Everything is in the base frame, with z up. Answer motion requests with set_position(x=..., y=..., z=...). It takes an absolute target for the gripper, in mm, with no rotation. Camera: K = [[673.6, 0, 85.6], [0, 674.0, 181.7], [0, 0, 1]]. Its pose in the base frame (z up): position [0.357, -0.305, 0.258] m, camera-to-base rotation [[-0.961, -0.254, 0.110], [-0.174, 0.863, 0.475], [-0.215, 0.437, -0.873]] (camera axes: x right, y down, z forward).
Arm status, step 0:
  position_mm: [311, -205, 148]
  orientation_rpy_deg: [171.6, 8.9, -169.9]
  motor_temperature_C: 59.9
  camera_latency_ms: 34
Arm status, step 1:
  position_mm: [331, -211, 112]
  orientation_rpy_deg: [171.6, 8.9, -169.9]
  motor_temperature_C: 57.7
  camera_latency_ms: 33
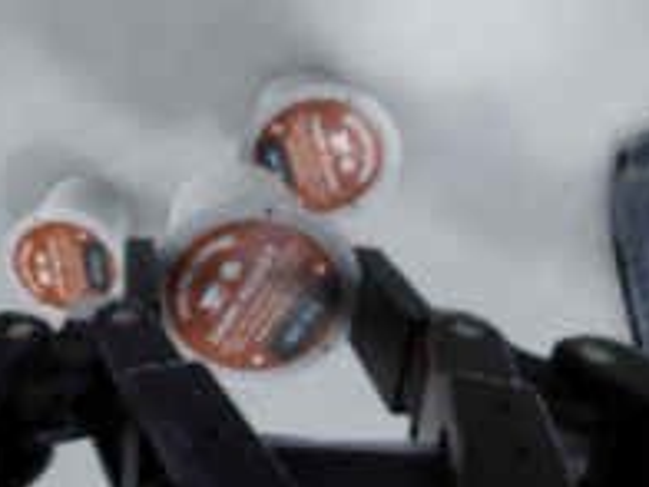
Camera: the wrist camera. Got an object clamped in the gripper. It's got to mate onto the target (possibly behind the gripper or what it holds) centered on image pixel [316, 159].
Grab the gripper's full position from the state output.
[331, -211, 112]
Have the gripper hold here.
set_position(x=331, y=-211, z=112)
